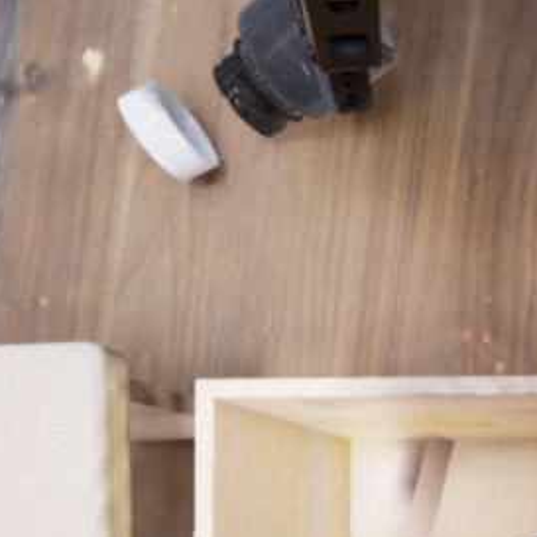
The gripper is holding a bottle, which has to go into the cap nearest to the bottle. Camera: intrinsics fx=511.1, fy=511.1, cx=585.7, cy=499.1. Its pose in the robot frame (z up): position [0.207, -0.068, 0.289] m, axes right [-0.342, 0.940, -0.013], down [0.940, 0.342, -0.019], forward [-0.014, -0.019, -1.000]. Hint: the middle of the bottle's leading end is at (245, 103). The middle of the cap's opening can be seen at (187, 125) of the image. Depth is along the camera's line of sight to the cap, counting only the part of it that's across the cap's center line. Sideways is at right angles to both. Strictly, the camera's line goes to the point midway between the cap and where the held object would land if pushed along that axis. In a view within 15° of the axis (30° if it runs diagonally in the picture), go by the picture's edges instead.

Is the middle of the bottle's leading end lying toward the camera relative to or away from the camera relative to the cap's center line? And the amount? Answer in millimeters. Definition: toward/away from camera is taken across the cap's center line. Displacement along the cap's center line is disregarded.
Hard to tell from this view: probably between 1 mm away and 16 mm away. I'd look again from closer, or from another side.
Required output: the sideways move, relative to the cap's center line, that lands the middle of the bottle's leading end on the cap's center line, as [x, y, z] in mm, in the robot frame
[1.0, 1.0, 4.3]
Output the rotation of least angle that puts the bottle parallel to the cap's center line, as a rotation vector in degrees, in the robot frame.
[-12, -13, 5]
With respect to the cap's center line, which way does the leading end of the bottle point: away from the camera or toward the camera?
Away
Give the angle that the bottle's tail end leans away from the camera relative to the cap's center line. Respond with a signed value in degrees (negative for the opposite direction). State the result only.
-16
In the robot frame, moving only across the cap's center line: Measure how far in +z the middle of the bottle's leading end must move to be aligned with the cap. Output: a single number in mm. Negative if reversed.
4
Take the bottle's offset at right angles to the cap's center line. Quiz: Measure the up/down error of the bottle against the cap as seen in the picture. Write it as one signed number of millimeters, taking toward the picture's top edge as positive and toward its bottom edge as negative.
-2 mm
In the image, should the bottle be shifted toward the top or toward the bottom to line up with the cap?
Toward the top
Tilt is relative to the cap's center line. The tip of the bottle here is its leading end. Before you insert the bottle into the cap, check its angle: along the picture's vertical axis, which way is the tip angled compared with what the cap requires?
Down
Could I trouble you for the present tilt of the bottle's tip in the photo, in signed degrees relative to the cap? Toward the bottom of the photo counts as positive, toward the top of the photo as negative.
+9°
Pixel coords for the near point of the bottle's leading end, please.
(233, 111)
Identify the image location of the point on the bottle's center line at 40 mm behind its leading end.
(302, 54)
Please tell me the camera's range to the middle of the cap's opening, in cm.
37.2 cm
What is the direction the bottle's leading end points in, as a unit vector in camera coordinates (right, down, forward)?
[-0.89, 0.35, 0.31]
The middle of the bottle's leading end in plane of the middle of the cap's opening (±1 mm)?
No
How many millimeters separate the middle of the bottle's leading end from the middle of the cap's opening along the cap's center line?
30 mm
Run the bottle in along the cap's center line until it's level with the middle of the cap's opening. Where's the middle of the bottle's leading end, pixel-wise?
(193, 129)
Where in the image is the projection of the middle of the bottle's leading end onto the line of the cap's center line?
(240, 98)
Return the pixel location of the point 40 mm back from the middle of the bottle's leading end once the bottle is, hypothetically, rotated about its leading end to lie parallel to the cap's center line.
(316, 67)
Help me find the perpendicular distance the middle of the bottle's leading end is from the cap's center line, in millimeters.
4 mm
